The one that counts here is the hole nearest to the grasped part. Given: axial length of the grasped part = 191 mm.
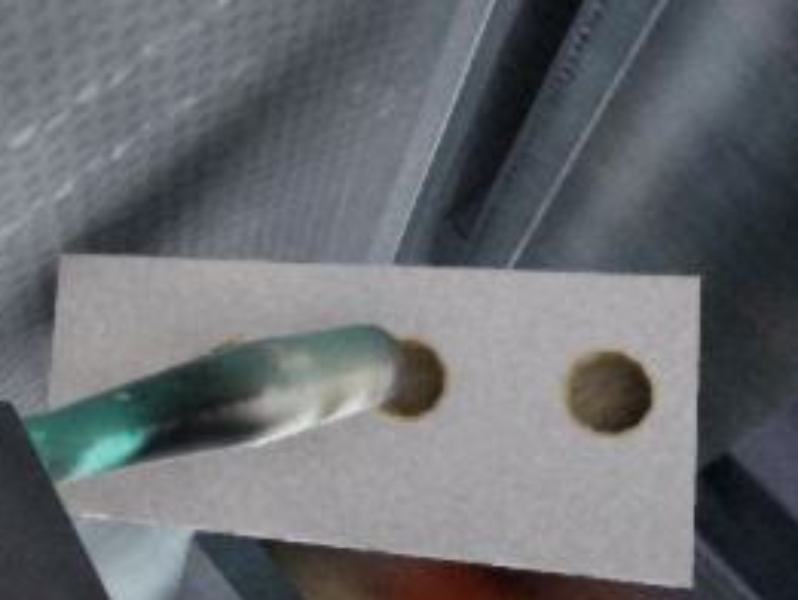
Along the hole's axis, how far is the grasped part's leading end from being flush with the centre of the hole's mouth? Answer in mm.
Can't tell exactly from nearly end-on: about 14 to 38 mm. A look from the side would help.
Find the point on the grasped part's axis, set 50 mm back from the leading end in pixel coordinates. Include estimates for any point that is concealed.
(156, 414)
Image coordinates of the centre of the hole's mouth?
(404, 378)
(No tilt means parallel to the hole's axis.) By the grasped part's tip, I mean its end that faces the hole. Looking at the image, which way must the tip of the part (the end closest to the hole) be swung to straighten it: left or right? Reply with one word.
left
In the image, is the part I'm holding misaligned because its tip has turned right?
Yes
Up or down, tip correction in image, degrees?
Down 9°
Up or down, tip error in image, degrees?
Up 9°
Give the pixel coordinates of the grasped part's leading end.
(368, 364)
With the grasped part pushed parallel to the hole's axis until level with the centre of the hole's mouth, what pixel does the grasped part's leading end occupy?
(406, 377)
